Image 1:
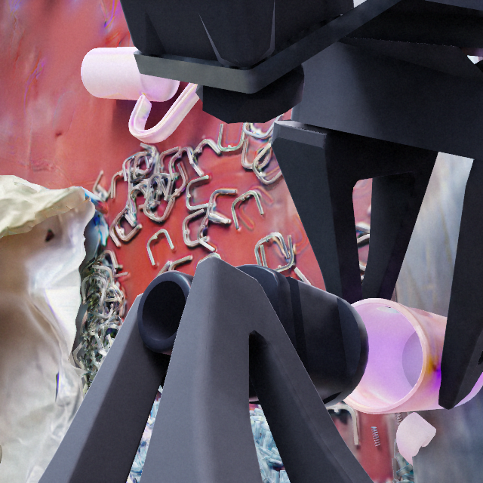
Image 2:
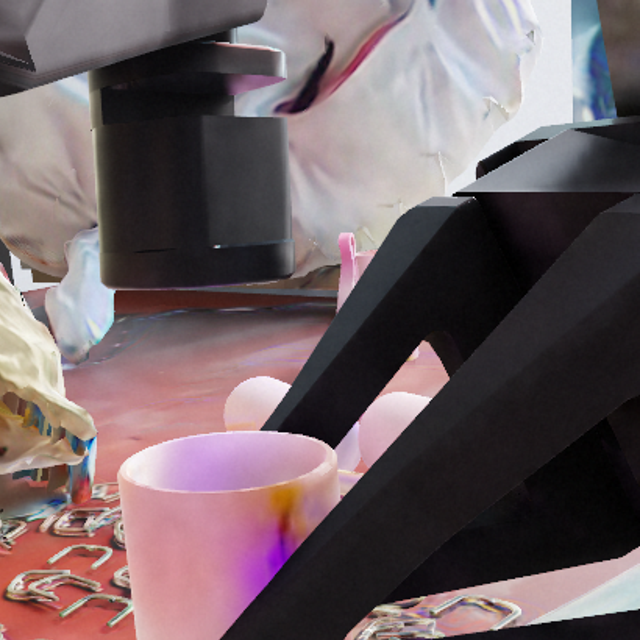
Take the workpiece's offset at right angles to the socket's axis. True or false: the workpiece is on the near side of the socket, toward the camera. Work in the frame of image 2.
False
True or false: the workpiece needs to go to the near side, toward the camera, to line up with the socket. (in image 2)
True
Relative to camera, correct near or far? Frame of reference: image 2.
Near
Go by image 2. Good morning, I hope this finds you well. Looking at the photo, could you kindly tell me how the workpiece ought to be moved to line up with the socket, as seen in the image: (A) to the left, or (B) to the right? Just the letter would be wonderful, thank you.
B
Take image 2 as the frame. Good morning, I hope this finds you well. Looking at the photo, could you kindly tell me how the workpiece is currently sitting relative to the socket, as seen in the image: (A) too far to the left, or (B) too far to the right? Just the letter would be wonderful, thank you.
A
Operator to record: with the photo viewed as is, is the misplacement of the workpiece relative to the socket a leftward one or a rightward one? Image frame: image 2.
Leftward
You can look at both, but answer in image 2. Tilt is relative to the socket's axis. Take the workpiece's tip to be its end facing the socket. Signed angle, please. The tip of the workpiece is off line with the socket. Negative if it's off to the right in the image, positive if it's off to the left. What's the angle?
2.8°
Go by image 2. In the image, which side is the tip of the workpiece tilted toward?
Left
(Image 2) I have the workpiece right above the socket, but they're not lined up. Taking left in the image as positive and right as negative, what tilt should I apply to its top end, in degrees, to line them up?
2.8°
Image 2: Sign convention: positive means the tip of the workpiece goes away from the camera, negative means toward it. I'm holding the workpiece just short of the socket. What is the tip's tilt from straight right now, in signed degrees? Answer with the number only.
-3.5
